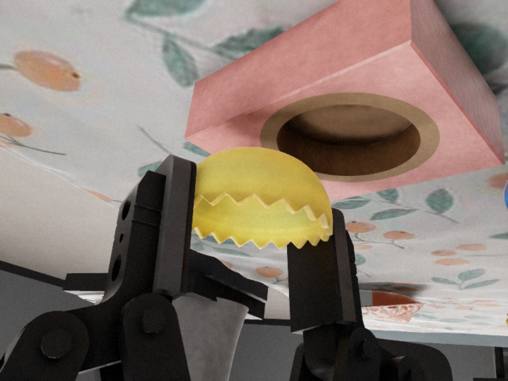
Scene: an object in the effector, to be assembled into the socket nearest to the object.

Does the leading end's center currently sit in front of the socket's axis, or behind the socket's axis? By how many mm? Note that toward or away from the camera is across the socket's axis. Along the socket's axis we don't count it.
7.1 mm in front
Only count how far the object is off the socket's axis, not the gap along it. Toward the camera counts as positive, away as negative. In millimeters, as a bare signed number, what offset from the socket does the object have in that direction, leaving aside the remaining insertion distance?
7.1
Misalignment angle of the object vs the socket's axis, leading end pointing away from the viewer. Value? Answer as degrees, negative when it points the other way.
-3
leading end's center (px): (258, 163)
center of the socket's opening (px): (346, 145)
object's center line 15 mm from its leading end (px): (253, 209)
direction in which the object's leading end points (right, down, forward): [0.10, -0.93, 0.35]
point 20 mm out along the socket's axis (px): (344, 200)
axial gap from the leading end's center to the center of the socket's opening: 12.7 mm
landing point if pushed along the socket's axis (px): (262, 128)
